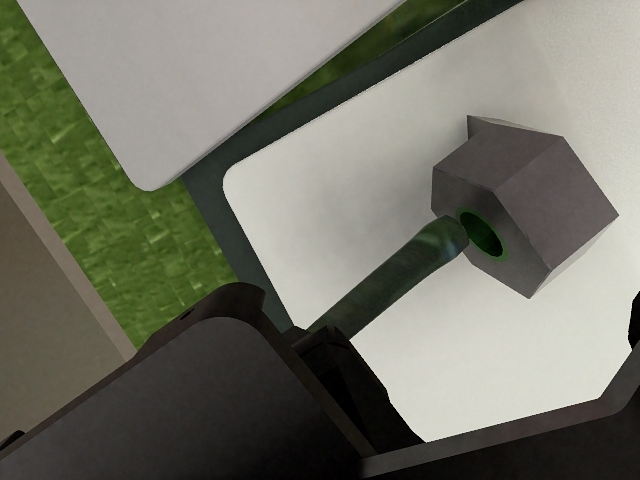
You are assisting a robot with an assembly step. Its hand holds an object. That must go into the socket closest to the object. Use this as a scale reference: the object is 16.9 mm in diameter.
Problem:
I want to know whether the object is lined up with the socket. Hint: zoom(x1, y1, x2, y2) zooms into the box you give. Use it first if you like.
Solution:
zoom(350, 150, 560, 360)
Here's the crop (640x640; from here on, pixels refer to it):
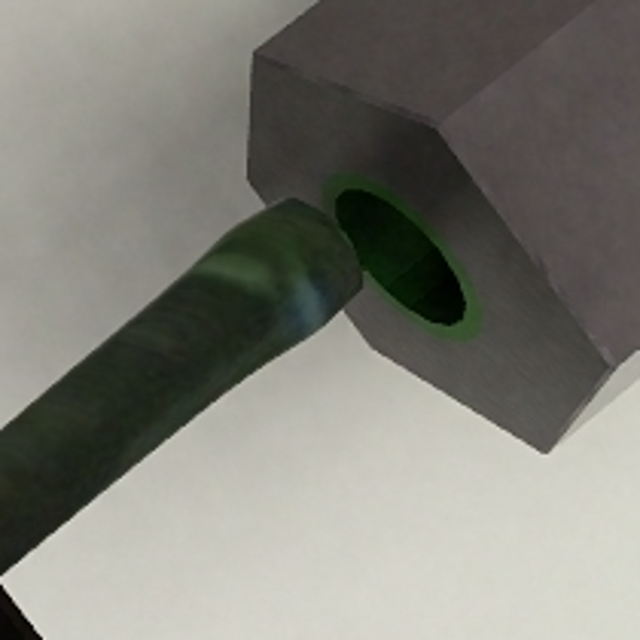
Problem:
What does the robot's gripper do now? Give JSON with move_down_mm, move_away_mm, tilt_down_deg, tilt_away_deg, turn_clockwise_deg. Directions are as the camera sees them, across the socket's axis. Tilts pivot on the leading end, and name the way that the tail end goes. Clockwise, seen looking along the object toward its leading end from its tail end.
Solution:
{"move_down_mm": 7.5, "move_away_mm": -2.3, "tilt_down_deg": -1, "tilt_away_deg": 0, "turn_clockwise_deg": 0}
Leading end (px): (330, 234)
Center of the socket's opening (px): (397, 257)
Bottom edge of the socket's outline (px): (458, 324)
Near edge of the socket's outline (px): (428, 236)
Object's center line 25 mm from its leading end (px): (181, 354)
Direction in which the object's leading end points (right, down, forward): [0.79, -0.61, 0.09]
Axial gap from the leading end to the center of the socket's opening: 3.7 mm
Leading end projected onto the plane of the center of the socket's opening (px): (351, 217)
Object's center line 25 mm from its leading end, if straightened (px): (180, 352)
